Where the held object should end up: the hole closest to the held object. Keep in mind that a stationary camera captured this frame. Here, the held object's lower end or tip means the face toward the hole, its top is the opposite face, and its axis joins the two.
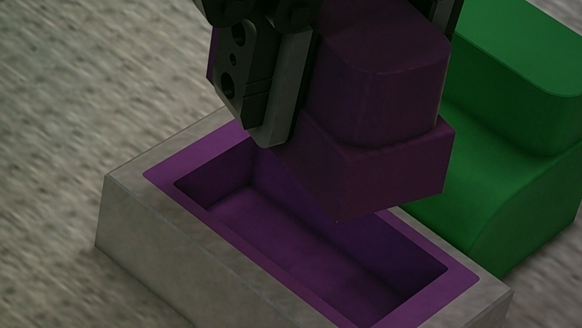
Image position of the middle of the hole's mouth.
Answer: (309, 226)
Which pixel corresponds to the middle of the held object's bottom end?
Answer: (321, 132)
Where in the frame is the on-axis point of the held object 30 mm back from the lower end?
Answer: (338, 31)
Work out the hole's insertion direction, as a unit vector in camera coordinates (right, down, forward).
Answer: [-0.17, 0.73, 0.66]
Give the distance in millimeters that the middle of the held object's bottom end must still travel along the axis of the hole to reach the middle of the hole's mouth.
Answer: 31.3 mm
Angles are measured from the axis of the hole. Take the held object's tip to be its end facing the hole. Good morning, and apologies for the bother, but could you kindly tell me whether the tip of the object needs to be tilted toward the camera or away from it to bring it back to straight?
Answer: Away
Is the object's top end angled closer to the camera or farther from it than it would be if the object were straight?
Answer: It's angled farther from the camera.
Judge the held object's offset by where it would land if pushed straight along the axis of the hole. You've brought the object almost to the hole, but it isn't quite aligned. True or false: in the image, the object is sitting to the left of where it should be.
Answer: True
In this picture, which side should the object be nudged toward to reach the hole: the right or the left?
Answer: It should be nudged toward the right.
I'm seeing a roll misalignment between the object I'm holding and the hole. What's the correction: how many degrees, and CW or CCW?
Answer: 17° CCW
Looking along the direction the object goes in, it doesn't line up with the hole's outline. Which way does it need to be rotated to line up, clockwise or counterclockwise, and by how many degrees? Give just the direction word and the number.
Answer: counterclockwise 17
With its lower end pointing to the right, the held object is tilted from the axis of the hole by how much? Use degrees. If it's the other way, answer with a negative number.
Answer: 3
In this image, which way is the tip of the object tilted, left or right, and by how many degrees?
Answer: Right, 3 degrees
